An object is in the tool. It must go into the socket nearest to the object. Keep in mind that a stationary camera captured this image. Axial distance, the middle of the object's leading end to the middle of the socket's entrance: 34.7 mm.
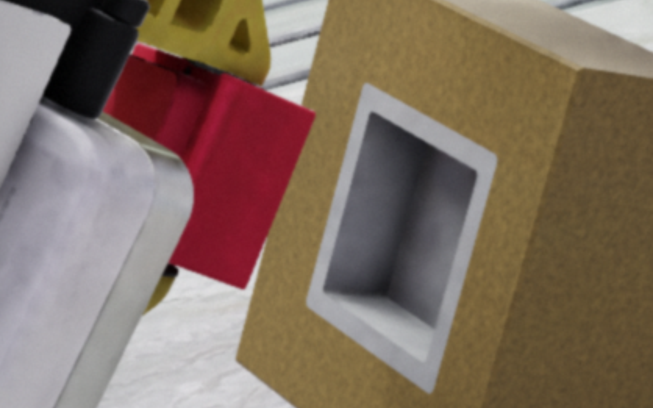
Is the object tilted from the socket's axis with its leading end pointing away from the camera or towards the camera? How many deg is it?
0.6° away
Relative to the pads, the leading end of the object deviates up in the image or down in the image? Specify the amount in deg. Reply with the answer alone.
0.3° up
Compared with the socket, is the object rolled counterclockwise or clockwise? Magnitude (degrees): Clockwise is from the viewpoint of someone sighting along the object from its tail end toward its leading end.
6.6° counterclockwise
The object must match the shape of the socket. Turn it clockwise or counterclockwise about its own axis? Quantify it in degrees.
6.6° clockwise
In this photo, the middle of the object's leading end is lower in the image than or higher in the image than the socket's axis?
Higher
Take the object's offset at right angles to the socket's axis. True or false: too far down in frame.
False
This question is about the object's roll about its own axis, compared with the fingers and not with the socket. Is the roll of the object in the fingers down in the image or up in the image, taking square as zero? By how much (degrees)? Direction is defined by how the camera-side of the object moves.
6.4° up
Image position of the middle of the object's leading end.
[235, 182]
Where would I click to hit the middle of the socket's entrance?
[397, 234]
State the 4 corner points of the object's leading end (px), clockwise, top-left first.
[225, 79], [317, 112], [245, 291], [157, 248]
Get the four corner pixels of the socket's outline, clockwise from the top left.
[370, 109], [478, 171], [424, 364], [321, 292]
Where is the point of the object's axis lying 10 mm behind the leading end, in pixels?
[187, 163]
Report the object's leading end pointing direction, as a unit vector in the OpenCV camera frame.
[0.73, 0.30, 0.61]
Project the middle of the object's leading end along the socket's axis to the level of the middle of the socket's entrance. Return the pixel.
[401, 200]
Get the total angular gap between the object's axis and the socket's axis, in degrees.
13.3
